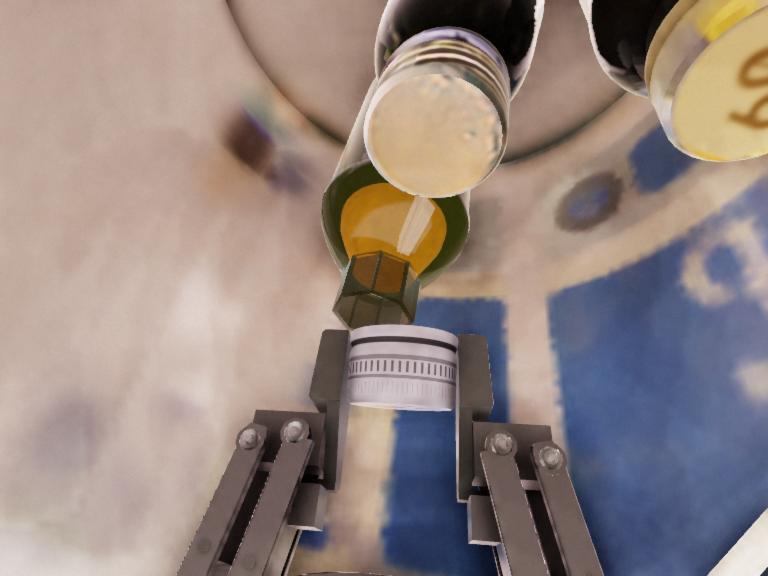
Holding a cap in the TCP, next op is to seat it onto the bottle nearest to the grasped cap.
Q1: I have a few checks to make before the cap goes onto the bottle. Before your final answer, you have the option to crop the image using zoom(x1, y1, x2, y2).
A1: zoom(300, 210, 580, 490)
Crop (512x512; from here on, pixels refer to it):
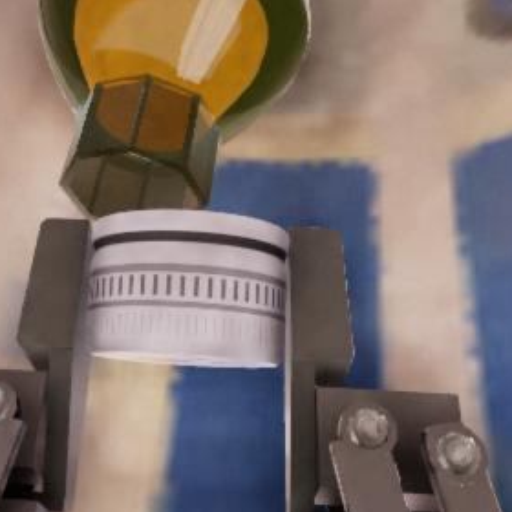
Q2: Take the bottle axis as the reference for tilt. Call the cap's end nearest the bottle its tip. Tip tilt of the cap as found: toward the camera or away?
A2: As found, the tip is tilted 20° toward the camera.
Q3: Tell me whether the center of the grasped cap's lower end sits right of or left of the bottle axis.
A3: Right
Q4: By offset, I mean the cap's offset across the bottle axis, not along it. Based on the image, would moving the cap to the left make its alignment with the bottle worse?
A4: No
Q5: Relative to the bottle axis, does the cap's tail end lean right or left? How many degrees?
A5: Right, 8°
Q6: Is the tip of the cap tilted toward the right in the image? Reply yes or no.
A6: no
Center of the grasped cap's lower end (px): [190, 233]
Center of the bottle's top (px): [133, 194]
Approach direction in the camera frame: [0.18, -0.76, 0.62]
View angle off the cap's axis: 78°
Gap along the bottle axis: 5.4 mm
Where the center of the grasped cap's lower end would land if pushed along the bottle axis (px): [195, 203]
